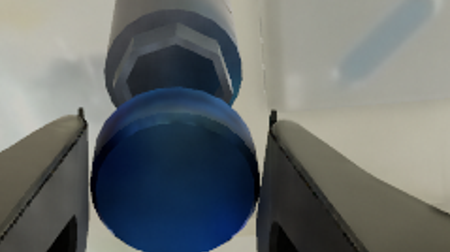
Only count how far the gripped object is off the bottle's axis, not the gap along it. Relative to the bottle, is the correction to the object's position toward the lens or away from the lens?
Toward the lens
